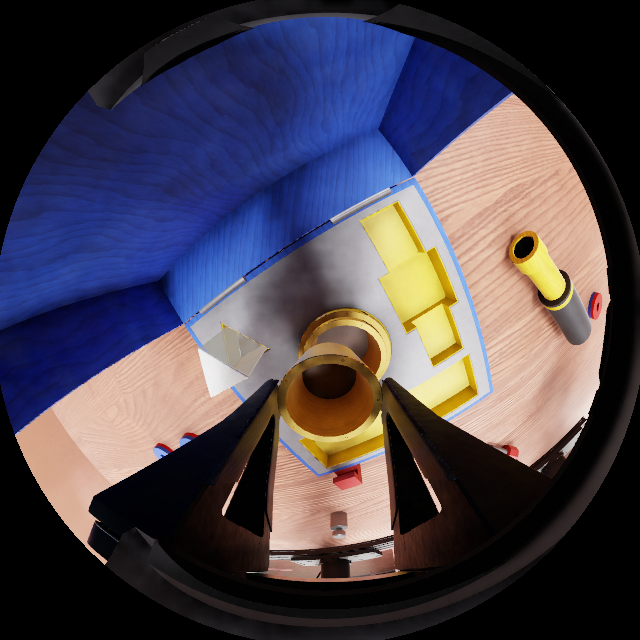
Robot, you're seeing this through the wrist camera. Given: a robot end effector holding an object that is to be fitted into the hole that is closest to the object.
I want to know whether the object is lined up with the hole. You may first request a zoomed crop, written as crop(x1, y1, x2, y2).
crop(260, 280, 420, 440)
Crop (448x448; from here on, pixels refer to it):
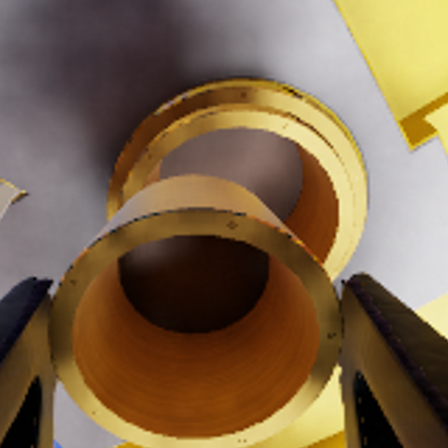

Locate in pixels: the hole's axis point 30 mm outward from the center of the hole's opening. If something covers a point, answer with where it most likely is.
[249, 305]

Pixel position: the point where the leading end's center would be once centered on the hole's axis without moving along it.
[243, 261]

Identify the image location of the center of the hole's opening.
[238, 225]

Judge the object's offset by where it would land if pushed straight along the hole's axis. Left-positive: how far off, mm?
9.2 mm

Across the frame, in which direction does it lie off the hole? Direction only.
left

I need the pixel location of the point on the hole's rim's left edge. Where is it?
[135, 232]

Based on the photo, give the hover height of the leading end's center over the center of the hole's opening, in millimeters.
15.1 mm

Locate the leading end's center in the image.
[193, 260]

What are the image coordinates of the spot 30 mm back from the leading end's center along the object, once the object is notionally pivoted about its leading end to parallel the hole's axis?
[193, 361]

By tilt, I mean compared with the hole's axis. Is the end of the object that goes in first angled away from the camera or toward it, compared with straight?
away

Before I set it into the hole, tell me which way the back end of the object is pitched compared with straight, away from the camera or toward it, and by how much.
Toward the camera by 5.0°

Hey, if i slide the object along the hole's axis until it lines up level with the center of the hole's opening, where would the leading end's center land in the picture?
[193, 224]

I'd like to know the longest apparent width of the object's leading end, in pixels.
182 px

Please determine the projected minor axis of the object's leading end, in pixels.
163 px

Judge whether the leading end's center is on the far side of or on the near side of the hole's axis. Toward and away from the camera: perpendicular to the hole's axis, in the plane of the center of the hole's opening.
near side

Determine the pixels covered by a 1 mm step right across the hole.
4.8
